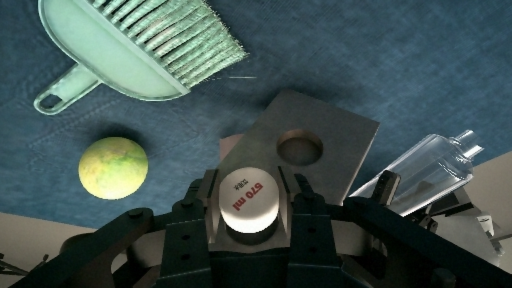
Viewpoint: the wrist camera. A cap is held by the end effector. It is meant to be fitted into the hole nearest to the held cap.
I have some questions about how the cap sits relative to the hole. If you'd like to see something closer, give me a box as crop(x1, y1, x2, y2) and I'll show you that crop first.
crop(170, 138, 320, 288)
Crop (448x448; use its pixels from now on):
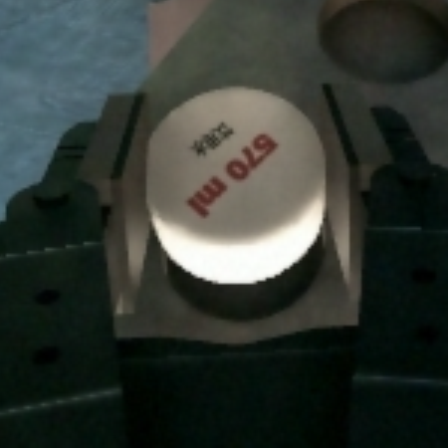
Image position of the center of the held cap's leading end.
[238, 204]
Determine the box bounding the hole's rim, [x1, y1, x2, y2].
[160, 166, 325, 321]
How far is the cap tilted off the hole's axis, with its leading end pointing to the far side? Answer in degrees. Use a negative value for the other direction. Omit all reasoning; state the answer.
0
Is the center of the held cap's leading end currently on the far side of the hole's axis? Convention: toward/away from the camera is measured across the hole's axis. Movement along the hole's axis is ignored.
No
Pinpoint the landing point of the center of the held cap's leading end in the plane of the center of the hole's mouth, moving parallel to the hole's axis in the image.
[248, 265]
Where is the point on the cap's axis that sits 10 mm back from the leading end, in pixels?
[234, 179]
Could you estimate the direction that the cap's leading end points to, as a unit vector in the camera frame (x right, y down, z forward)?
[0.05, 0.61, 0.79]
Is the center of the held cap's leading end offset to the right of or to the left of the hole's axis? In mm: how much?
0 mm
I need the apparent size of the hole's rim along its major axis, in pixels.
166 px
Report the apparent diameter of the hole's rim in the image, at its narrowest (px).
154 px
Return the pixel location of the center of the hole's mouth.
[243, 239]
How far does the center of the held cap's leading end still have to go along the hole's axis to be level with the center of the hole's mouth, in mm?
30 mm
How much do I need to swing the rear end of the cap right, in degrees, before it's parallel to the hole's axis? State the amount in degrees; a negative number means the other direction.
0
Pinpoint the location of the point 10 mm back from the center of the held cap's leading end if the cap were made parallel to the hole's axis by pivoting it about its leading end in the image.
[234, 179]
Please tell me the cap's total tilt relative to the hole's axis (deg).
0°
